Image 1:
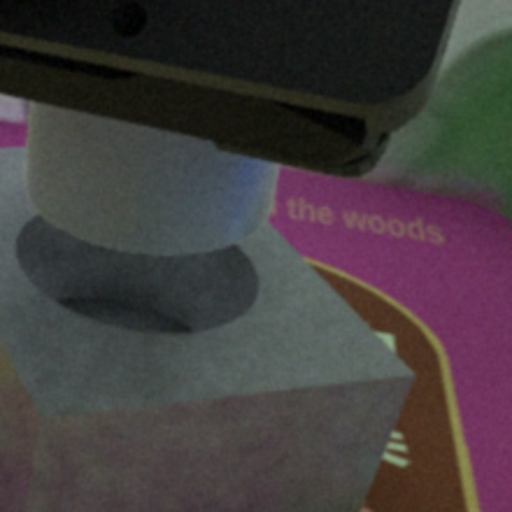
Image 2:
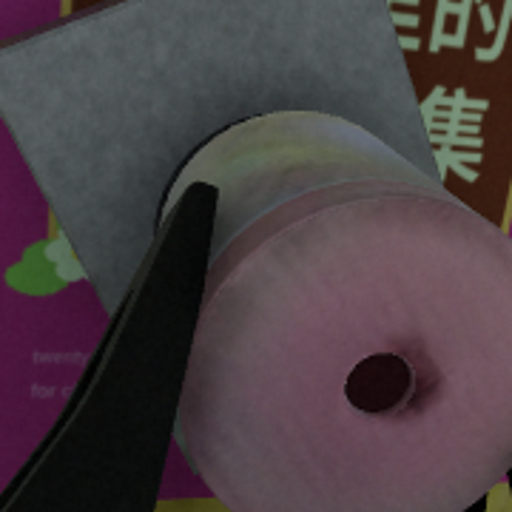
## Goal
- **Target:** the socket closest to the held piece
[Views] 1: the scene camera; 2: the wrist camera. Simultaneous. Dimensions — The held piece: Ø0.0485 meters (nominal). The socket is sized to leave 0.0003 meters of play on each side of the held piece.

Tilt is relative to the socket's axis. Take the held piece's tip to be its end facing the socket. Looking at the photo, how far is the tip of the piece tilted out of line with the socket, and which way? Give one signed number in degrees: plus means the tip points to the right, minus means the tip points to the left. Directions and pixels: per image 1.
4°
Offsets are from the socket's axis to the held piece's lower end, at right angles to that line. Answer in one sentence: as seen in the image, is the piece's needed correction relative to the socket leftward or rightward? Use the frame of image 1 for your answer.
Its needed correction is rightward.
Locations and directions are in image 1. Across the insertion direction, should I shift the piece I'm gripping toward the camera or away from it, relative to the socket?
I should shift it toward the camera.
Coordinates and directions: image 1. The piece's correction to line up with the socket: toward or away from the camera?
Toward
